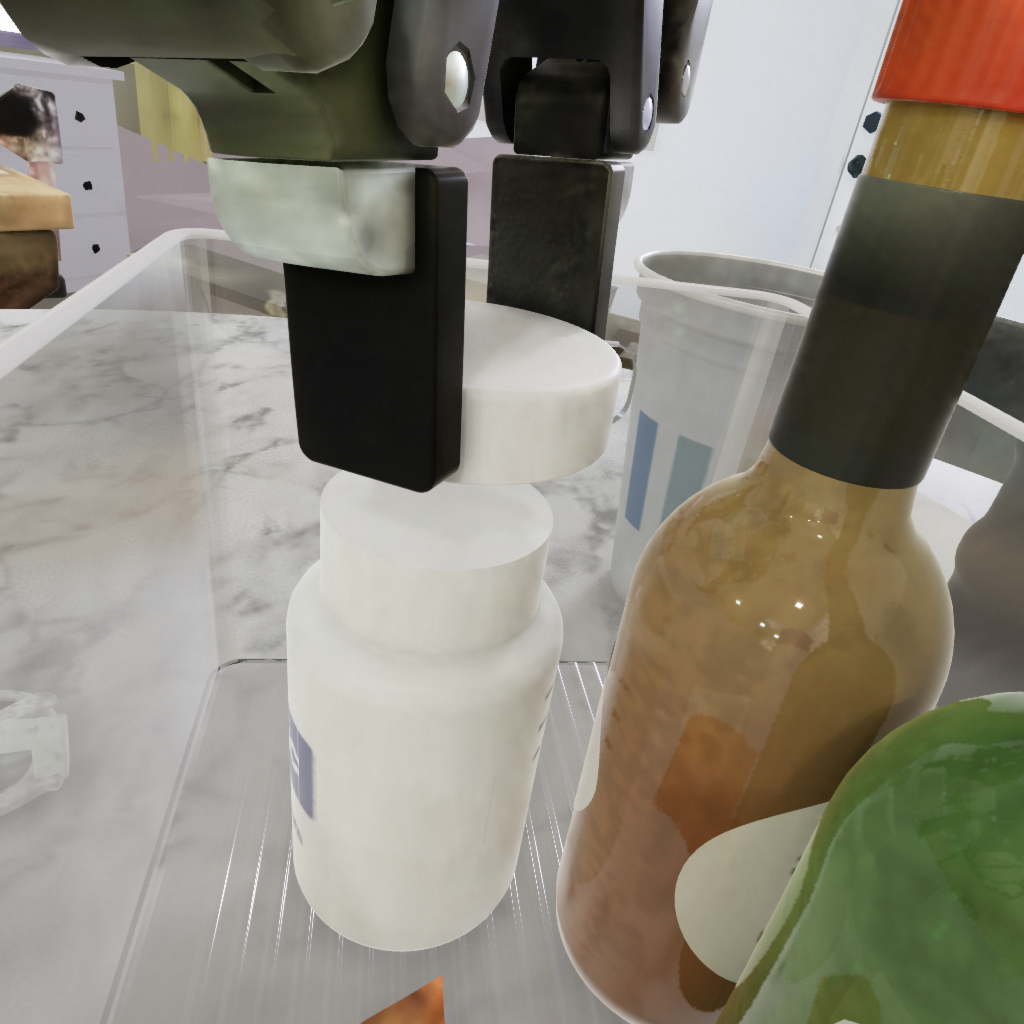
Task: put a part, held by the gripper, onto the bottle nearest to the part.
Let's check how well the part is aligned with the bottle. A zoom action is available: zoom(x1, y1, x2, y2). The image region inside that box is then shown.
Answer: zoom(120, 270, 590, 740)
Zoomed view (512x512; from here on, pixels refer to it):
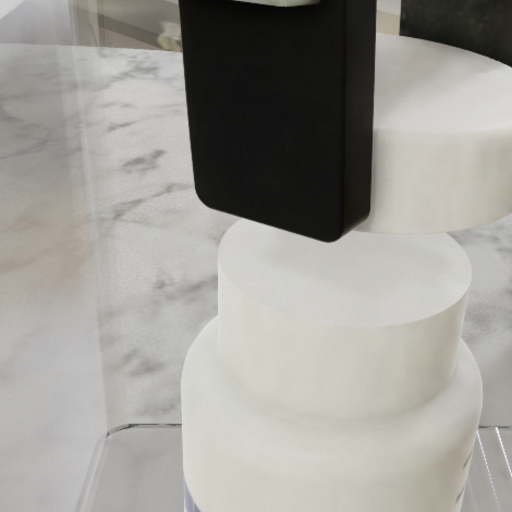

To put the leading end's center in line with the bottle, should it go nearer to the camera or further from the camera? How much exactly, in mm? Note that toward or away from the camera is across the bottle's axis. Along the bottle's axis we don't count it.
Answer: 1.6 mm further

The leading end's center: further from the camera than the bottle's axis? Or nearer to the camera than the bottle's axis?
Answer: Nearer

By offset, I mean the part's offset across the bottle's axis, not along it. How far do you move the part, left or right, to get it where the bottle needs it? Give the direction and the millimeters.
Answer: 2.8 mm left

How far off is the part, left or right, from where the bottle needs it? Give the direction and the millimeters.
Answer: 2.8 mm right

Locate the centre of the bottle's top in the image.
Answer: (348, 254)

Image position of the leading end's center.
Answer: (376, 162)

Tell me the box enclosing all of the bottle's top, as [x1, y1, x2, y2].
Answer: [218, 199, 472, 326]

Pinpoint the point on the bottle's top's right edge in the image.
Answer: (473, 267)

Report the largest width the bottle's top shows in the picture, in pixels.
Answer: 255

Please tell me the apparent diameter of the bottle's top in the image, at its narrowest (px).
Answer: 124

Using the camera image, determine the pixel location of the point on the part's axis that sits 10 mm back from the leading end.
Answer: (383, 97)

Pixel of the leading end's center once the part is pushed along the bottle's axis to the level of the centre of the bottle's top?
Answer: (365, 261)

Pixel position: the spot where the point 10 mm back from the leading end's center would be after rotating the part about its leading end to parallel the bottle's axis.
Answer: (383, 97)
